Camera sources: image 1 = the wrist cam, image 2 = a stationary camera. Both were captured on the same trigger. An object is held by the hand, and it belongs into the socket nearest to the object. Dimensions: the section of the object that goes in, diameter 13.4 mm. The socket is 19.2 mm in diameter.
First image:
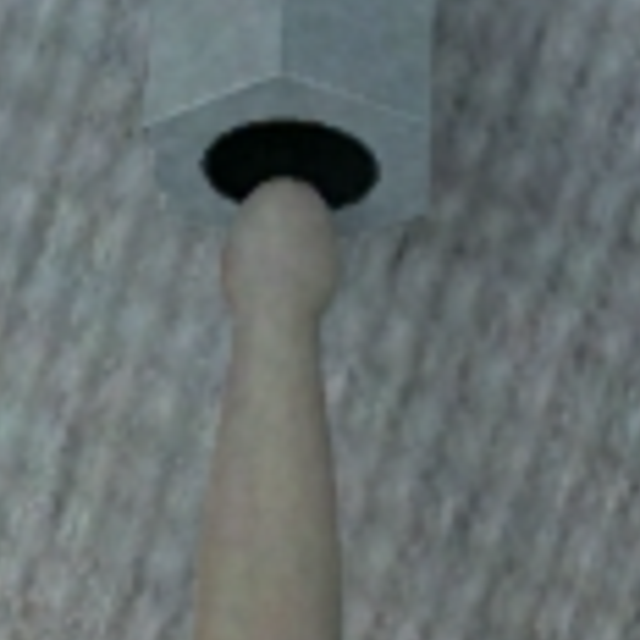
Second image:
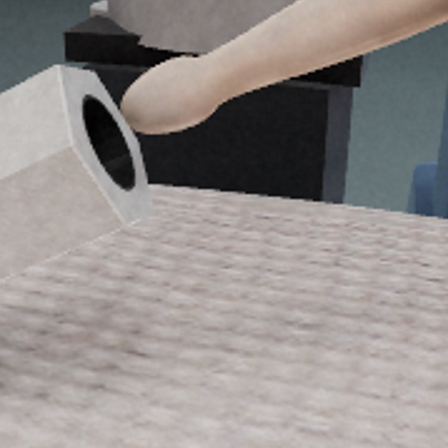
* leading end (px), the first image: (286, 187)
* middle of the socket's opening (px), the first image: (290, 169)
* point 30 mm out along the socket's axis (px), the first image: (276, 378)
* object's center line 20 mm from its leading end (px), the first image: (279, 330)
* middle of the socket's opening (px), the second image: (109, 142)
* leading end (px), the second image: (124, 117)
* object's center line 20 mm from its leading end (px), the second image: (221, 74)
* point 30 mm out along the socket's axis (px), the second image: (252, 76)
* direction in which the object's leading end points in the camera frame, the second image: [-0.89, 0.37, 0.28]
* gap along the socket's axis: 5.2 mm
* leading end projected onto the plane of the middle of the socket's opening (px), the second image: (100, 128)
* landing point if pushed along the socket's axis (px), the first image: (288, 153)

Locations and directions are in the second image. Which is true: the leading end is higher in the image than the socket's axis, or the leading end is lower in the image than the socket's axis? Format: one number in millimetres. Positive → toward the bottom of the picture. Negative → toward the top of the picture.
-3.0

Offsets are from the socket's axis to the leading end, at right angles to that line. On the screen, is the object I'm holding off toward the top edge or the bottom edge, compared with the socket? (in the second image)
top

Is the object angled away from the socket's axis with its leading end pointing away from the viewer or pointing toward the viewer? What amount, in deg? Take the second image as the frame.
1° toward

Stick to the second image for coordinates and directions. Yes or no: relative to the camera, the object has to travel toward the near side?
No

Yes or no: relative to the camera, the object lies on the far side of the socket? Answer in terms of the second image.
No

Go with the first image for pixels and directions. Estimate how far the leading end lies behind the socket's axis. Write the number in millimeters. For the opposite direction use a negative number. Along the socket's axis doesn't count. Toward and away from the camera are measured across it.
-3.3

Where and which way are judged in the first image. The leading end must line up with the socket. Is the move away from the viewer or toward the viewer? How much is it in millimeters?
3.3 mm away
